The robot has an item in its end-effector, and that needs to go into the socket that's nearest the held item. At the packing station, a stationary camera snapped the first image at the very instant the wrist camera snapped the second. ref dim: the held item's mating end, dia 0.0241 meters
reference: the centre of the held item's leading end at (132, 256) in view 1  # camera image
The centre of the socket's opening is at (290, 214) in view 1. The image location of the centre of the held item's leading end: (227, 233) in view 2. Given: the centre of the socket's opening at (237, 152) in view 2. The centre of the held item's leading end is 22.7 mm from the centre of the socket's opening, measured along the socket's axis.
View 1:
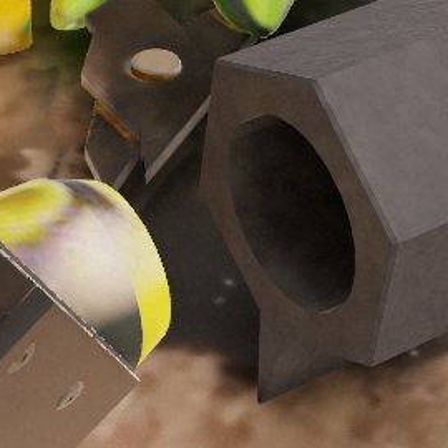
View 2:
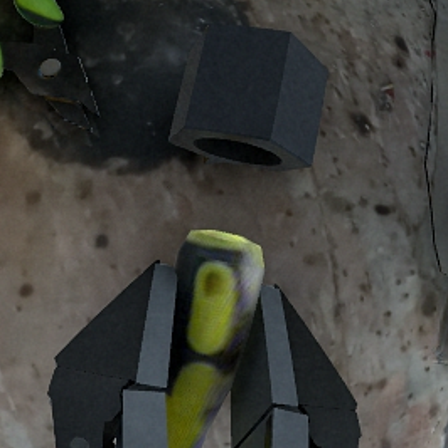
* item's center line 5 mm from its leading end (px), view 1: (94, 273)
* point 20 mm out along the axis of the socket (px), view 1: (148, 273)
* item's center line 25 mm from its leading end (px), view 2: (207, 322)
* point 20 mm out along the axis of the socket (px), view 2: (222, 221)
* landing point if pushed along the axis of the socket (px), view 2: (244, 150)
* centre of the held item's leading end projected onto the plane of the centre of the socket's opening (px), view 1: (296, 190)

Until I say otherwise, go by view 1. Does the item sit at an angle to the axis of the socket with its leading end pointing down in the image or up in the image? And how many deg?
1 deg up

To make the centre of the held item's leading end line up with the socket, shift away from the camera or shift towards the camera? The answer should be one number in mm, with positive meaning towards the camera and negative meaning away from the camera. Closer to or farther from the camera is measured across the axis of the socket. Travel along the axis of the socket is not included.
-3.6

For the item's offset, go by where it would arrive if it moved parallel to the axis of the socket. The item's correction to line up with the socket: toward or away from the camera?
Away
